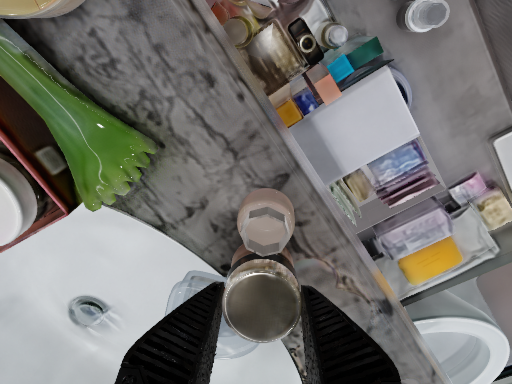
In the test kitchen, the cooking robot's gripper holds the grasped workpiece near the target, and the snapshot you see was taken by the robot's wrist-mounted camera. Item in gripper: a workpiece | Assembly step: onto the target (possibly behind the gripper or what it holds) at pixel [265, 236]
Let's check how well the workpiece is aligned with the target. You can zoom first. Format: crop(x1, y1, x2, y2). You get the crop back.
crop(170, 174, 380, 384)
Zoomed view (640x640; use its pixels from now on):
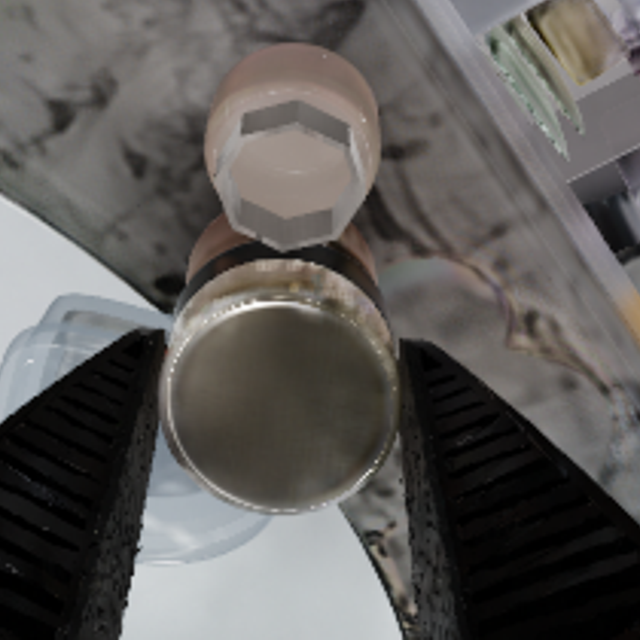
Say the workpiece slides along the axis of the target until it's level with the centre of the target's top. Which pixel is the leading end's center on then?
[291, 196]
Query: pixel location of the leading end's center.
[281, 364]
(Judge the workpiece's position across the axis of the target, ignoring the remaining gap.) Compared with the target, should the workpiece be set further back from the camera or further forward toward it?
Further forward
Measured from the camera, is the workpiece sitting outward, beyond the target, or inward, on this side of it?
Outward
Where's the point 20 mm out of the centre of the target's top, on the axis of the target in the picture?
[285, 251]
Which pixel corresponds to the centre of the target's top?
[289, 188]
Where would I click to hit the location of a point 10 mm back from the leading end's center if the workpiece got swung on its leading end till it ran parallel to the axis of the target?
[278, 412]
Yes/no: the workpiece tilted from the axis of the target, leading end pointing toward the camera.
no
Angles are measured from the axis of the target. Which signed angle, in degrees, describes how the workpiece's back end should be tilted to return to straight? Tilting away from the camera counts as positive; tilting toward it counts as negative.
+15°
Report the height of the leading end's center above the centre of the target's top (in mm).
46.7 mm
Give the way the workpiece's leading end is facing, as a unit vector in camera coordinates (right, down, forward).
[0.04, -0.17, 0.98]
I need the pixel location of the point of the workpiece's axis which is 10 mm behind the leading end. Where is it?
[279, 396]
